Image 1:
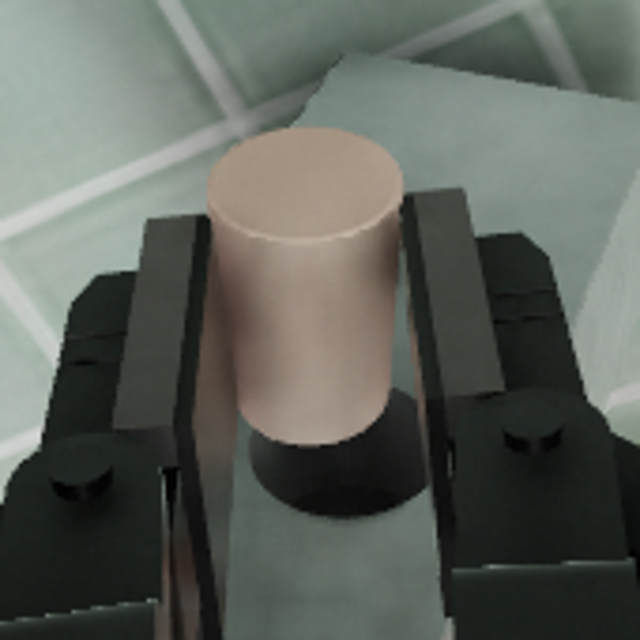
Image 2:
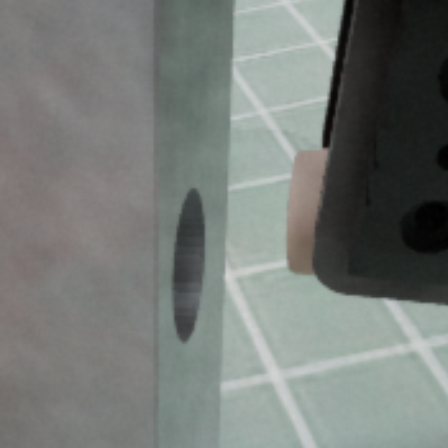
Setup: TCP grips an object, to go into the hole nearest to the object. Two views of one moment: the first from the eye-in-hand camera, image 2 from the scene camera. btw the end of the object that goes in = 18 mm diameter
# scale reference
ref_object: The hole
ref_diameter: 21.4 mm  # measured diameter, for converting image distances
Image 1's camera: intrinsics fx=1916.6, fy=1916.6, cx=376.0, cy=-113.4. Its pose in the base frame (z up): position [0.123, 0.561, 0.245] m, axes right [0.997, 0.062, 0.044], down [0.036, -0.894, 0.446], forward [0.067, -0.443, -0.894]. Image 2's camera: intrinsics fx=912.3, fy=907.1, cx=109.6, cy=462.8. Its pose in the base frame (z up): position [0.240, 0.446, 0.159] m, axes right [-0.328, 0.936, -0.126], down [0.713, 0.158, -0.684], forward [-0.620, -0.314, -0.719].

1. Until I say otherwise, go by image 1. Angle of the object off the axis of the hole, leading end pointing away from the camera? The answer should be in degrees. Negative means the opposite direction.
+1
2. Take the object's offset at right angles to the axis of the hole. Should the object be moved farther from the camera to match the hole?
Yes
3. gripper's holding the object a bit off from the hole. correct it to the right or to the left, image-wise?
to the right
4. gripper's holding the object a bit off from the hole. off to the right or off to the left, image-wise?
to the left
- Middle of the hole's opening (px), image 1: (346, 446)
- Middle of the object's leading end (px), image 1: (312, 392)
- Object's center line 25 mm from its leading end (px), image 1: (305, 196)
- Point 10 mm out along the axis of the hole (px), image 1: (344, 375)
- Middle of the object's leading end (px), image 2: (293, 213)
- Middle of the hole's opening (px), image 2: (189, 266)
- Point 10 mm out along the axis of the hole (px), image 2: (260, 270)
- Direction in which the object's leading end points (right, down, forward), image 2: [-0.96, -0.09, 0.28]
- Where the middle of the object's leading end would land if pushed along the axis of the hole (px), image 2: (191, 209)
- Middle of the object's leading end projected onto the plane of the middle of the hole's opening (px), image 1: (315, 494)
